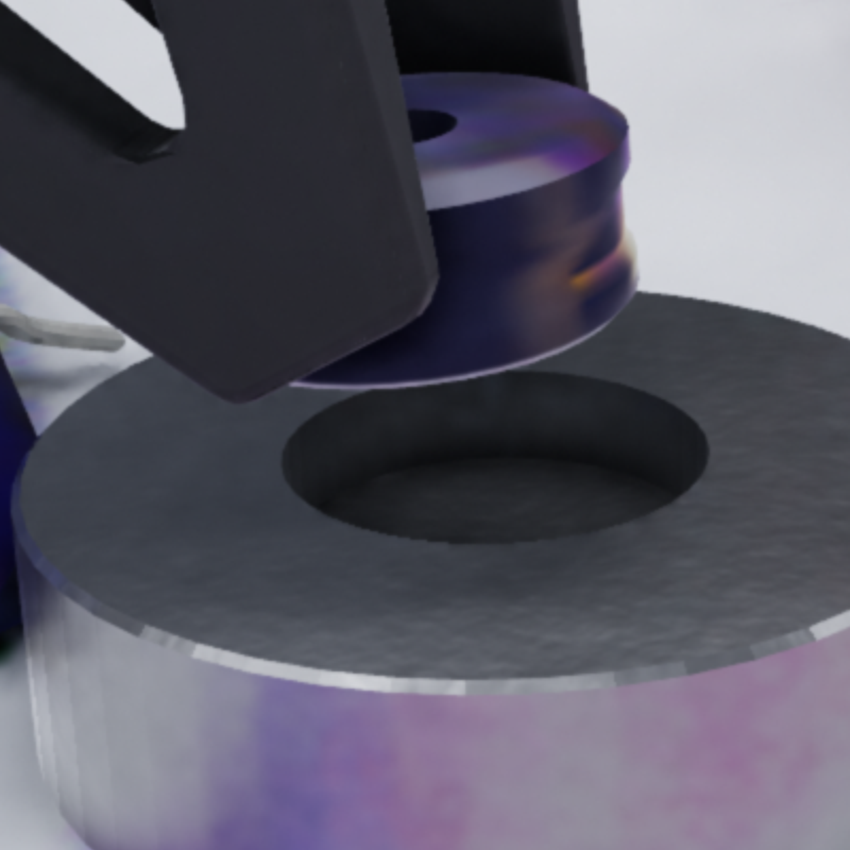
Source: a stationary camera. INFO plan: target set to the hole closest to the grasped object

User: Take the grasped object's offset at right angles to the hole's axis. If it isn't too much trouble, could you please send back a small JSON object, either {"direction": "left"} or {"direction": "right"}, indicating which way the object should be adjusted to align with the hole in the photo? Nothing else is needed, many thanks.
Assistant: {"direction": "right"}
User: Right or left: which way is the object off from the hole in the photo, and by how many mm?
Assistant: Left, 5 mm
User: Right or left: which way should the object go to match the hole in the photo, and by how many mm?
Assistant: Right, 5 mm
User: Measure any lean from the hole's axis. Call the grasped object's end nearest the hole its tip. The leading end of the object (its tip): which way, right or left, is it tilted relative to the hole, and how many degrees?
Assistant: Right, 3°
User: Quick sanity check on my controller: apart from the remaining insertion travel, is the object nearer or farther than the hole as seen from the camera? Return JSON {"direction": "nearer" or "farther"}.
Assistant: {"direction": "nearer"}
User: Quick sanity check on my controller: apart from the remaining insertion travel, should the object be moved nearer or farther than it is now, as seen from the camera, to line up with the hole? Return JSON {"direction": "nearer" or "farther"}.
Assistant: {"direction": "farther"}
